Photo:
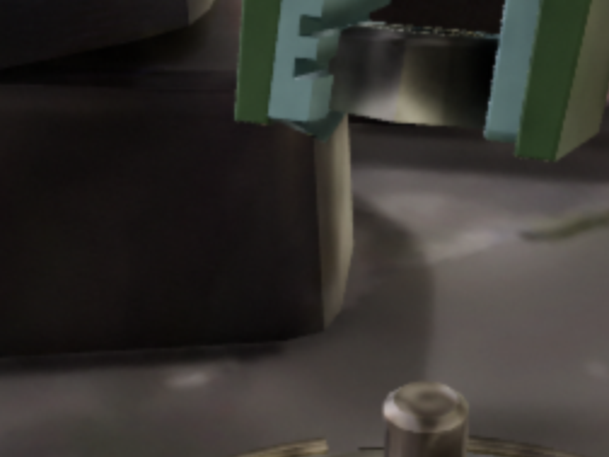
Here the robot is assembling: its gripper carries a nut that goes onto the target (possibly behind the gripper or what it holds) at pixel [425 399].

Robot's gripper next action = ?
Tilt the nut's tail end 8° left and 23° closer to the camera, pivoting on its leading end. Shift the nut 1.1 mm right. Then slide it straight on.
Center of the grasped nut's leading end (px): x=419, y=115
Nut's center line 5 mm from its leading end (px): x=427, y=65
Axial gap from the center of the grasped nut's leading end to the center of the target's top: 35.5 mm
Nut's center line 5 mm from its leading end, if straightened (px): x=420, y=70
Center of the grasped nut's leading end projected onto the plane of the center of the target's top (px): x=415, y=397
